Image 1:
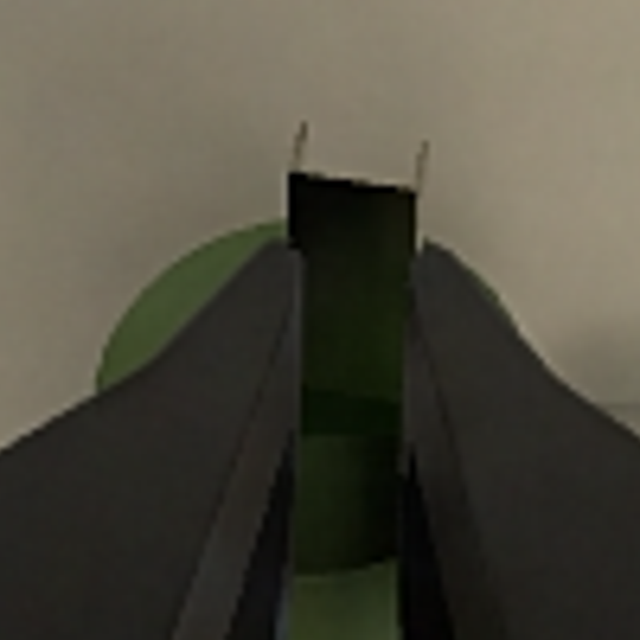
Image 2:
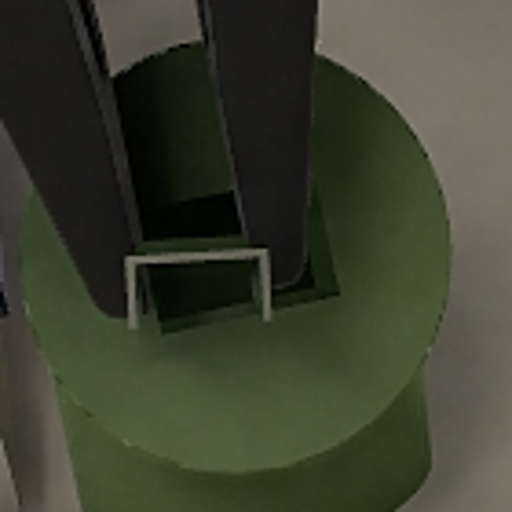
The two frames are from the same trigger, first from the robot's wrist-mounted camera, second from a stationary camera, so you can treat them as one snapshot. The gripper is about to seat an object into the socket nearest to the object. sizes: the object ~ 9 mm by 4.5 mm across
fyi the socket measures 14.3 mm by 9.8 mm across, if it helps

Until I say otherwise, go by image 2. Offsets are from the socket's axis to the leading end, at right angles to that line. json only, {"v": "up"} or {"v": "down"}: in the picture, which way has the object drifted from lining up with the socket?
{"v": "down"}
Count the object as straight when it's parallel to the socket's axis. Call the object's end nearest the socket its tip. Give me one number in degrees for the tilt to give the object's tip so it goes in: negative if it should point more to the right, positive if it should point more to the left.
+4°
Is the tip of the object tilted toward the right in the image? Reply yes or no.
yes
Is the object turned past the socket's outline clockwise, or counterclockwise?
clockwise
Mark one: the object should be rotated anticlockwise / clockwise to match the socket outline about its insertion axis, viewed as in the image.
anticlockwise
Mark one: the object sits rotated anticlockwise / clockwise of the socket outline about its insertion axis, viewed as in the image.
clockwise
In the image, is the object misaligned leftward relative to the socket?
Yes
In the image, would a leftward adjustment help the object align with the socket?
No
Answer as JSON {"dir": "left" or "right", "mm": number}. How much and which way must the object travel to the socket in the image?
{"dir": "right", "mm": 3.2}
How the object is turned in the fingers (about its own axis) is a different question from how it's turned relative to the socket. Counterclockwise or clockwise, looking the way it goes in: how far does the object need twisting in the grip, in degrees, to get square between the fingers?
counterclockwise, 9 degrees
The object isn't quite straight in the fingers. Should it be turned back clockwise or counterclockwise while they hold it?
It should be turned back counterclockwise, 9 degrees.
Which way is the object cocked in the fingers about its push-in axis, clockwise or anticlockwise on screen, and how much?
clockwise, 9°
